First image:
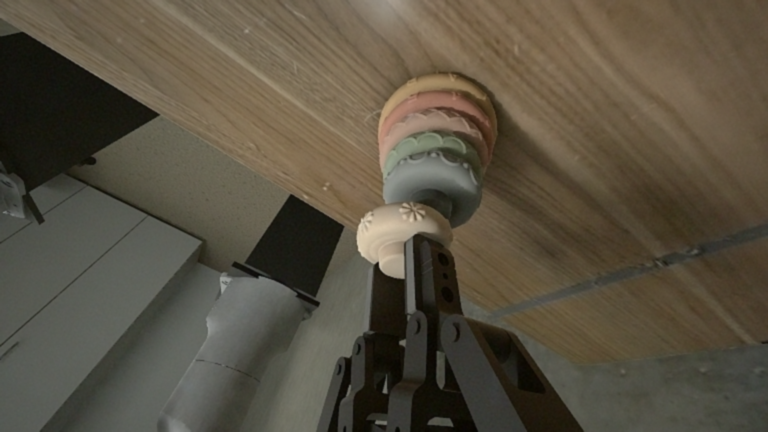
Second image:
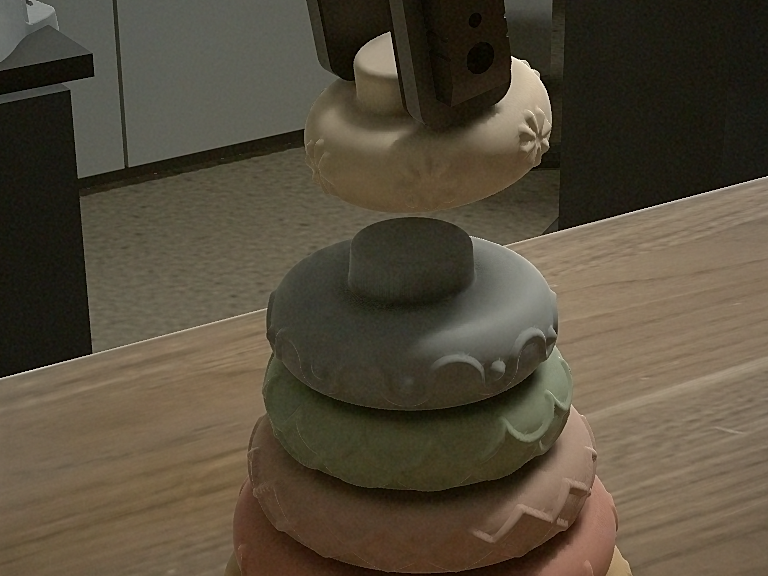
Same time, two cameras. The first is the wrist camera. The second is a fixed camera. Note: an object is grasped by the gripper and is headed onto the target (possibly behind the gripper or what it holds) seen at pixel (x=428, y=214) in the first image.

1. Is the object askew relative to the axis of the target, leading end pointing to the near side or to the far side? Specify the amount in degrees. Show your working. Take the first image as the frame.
If it were straight, the object would be seen about 48° from end-on
It's seen about 54° from end-on
Its back end leans 54 - 48 = 6° to the far side, so its leading end points to the near side
Final answer: Near side, 6°
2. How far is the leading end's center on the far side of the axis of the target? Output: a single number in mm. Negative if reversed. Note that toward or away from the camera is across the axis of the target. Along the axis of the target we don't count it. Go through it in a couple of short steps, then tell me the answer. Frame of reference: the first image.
The first image: leading end at [403, 226], target at [428, 214]
The second image: leading end at [433, 162], target at [411, 238]
Let g be the gap along the axis, d the offset away from the first image's camera, and s the offset to the right in the first image
s ≈ -13.1 mm
In the first image it looks 8.6 mm out along the axis: 0.7 g + 0.71 d + 0.04 s = 8.6
In the second image it looks 4.7 mm across the axis (right is positive): -0.91 d - 0.42 s = 4.7
Solving: g = 12.1 mm, d = 0.9 mm
Final answer: 0.9
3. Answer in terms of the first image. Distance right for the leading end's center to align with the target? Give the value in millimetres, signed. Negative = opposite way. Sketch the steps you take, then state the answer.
Leading end at [403, 226], target at [428, 214]
Gap along the axis ≈ 12.1 mm
Pushed straight on, it lands at [406, 212]
Its miss has a component of 22.0 px left
Scale that way ≈ 1.67 px/mm
Offset = 22.0 / 1.67 = 13.2 mm
Final answer: 13.2
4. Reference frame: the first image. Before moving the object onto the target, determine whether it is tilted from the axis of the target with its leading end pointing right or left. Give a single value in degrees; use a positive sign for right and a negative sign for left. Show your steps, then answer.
Leading end at [403, 226]
20 mm back along its center line: [403, 257]
If it were straight, that would be at [397, 254]
The difference has a component of 6.2 px right
At about 1.9 px/mm, that's 6.2 / 1.9 = 3.3 mm
Its back end leans asin(3.3 / 20) = 9° that way, so its leading end points left
Final answer: -9
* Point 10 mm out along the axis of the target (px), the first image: [426, 227]
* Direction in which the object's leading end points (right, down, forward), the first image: [0.04, -0.78, 0.62]
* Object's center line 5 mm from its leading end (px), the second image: [430, 141]
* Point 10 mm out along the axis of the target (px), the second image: [411, 194]
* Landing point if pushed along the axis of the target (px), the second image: [433, 215]
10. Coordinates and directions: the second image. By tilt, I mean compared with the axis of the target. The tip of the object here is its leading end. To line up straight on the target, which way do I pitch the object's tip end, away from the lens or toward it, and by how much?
Toward the lens, 6°
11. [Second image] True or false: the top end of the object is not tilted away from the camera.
True
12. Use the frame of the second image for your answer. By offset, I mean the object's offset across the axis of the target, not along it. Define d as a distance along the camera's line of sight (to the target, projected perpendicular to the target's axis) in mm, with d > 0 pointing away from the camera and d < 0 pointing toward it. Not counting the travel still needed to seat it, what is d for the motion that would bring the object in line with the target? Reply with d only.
-12.3
